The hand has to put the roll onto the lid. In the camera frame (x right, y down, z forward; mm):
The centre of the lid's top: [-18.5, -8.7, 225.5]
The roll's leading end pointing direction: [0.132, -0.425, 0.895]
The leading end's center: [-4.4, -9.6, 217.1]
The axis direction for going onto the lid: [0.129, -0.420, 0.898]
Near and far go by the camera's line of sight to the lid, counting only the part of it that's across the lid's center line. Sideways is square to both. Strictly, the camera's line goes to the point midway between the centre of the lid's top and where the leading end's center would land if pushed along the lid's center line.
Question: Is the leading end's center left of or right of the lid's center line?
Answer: Right
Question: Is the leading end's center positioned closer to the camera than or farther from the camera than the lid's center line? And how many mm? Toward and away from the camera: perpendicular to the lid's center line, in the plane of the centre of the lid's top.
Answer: 10.1 mm closer
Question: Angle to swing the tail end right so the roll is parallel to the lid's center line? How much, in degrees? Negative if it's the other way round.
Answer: 0
